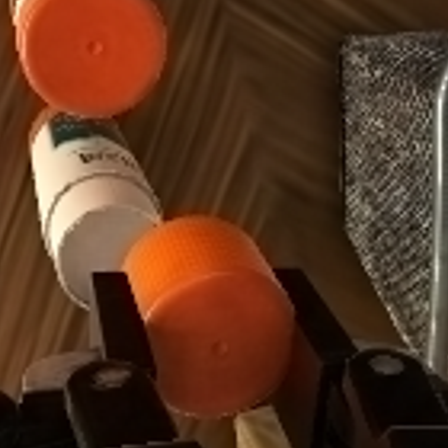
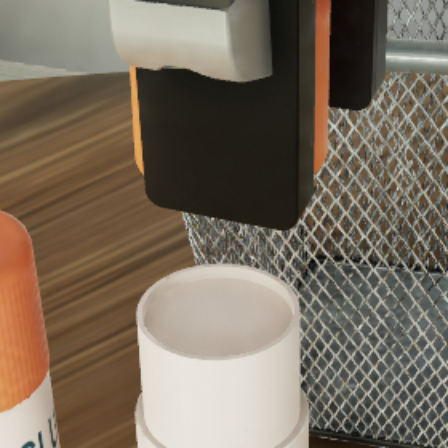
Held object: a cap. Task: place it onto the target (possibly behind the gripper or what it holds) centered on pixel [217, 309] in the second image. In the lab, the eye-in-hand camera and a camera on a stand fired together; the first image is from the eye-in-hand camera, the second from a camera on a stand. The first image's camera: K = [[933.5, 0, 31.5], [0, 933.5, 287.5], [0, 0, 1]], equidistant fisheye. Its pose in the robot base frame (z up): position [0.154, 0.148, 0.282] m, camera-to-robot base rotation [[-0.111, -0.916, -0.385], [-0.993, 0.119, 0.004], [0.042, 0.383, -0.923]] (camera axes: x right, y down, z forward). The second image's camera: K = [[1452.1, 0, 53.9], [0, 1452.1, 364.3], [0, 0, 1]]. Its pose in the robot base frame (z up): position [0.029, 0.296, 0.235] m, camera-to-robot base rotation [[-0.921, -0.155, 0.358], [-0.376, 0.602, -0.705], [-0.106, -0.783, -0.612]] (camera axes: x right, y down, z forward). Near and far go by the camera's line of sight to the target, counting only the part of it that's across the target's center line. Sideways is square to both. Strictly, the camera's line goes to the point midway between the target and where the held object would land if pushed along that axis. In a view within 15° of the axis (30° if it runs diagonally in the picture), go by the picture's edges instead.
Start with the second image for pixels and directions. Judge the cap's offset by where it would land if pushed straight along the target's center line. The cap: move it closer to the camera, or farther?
Closer
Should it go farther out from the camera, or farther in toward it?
Farther in toward the camera, 12 mm.
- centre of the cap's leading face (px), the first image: (192, 286)
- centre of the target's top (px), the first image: (114, 260)
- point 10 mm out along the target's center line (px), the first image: (121, 279)
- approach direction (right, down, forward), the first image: [-0.04, -0.38, 0.92]
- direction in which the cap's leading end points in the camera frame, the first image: [-0.02, -0.41, 0.91]
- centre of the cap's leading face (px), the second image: (230, 150)
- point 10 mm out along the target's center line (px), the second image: (214, 253)
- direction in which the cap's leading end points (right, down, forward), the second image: [0.09, 0.77, 0.63]
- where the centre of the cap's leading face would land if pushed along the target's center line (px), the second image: (234, 263)
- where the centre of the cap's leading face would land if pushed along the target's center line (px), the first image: (173, 249)
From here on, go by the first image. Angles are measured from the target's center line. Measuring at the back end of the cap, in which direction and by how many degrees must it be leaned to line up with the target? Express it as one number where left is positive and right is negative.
-2°
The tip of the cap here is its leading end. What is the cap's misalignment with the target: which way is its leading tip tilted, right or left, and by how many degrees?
Right, 2 degrees
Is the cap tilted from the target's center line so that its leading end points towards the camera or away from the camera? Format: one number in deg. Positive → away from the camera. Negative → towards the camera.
-1
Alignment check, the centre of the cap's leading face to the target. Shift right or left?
left
